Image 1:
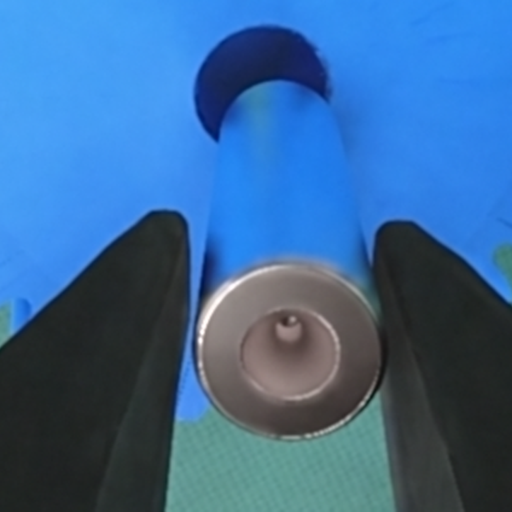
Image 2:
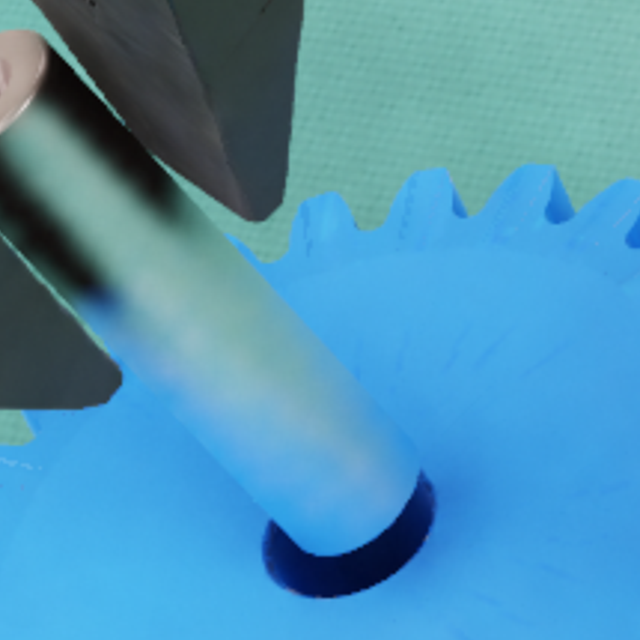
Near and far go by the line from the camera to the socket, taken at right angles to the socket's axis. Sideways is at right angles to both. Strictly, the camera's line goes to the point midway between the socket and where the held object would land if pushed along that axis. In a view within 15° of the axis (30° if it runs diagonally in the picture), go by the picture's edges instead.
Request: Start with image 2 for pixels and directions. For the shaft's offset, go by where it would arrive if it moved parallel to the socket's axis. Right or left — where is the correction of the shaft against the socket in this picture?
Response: Left

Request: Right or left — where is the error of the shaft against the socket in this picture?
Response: Right

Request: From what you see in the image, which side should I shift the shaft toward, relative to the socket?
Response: The left

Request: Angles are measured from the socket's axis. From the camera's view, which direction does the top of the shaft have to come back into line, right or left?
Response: Right

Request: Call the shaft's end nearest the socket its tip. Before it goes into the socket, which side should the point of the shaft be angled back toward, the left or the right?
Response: It should be angled back toward the left.

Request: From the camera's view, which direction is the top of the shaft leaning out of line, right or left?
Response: Left

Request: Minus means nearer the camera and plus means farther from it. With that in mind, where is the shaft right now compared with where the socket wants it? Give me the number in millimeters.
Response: -2.7 mm

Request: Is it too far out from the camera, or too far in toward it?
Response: Too far in toward the camera, 2.7 mm.

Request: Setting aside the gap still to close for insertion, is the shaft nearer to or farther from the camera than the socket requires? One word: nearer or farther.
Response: nearer
